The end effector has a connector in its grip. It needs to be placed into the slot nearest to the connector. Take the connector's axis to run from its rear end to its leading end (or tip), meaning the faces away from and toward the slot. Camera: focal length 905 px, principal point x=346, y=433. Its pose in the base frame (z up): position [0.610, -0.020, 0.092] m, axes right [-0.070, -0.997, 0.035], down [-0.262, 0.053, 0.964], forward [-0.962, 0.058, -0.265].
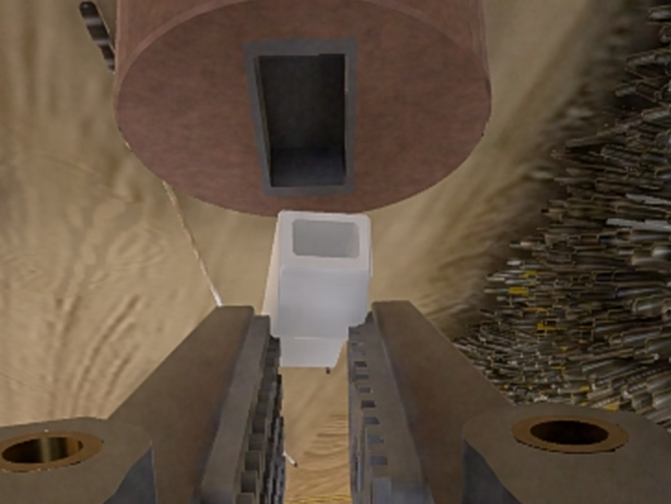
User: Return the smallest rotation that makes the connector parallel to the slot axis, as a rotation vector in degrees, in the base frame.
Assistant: [0, -3, 0]
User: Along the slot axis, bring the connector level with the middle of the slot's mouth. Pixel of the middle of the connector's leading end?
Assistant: x=305, y=130
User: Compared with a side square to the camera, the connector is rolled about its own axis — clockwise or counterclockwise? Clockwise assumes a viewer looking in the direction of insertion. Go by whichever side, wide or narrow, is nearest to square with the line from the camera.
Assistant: Clockwise
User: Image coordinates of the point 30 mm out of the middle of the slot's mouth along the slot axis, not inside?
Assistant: x=310, y=353
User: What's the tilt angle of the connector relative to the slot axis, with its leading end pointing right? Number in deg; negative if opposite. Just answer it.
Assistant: 0
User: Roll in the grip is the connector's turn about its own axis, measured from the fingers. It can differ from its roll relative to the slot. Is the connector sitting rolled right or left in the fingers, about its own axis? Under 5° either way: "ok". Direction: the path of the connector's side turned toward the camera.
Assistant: Right
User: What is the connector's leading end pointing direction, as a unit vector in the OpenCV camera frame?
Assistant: [-0.04, -0.95, 0.32]
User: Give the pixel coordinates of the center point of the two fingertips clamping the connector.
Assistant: x=316, y=406
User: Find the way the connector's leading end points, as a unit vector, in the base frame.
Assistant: [-0.06, 0.00, -1.00]
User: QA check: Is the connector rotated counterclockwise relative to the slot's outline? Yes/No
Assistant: No
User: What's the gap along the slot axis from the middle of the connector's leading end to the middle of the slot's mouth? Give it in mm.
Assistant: 19 mm
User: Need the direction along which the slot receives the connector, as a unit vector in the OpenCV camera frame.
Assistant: [-0.04, -0.96, 0.27]
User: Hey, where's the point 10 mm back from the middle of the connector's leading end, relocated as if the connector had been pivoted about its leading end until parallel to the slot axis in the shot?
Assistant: x=311, y=350
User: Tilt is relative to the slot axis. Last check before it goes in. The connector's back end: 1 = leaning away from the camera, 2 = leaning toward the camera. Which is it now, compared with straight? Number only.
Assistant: 2
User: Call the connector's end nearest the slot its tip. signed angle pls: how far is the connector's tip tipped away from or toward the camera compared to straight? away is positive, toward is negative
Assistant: +3°
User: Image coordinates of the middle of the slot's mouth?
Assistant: x=304, y=128
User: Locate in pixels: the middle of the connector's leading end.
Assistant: x=309, y=272
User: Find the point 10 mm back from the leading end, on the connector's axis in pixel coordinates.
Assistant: x=311, y=348
